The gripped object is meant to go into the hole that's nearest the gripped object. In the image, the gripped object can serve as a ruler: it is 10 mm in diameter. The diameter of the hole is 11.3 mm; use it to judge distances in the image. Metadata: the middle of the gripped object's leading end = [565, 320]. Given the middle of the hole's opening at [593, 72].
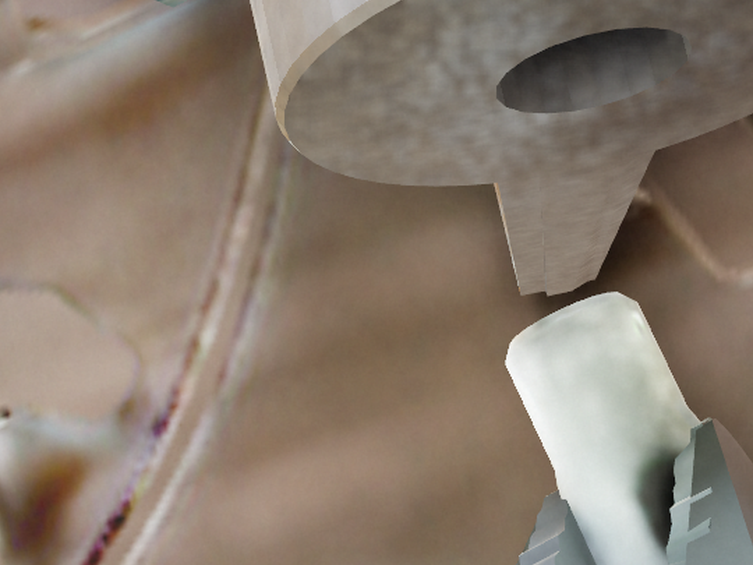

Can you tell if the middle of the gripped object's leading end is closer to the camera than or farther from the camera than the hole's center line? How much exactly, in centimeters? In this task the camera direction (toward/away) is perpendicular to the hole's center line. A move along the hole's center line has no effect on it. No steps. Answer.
0.88 cm farther
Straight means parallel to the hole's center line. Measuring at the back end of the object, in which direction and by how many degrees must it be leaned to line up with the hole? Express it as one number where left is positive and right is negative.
+11°
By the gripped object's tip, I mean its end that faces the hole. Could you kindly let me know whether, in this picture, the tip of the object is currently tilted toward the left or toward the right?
The tip is tilted toward the left.
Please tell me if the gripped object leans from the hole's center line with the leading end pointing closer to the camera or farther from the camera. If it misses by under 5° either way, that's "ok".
ok
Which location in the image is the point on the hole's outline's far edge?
[599, 106]
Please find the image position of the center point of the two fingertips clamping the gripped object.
[655, 450]
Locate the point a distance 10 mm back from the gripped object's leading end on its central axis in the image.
[634, 467]
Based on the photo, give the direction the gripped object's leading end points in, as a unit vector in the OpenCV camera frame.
[-0.43, -0.90, 0.12]
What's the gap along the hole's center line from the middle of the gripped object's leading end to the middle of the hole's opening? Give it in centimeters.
1.17 cm
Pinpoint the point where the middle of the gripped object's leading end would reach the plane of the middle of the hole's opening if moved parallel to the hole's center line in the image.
[522, 141]
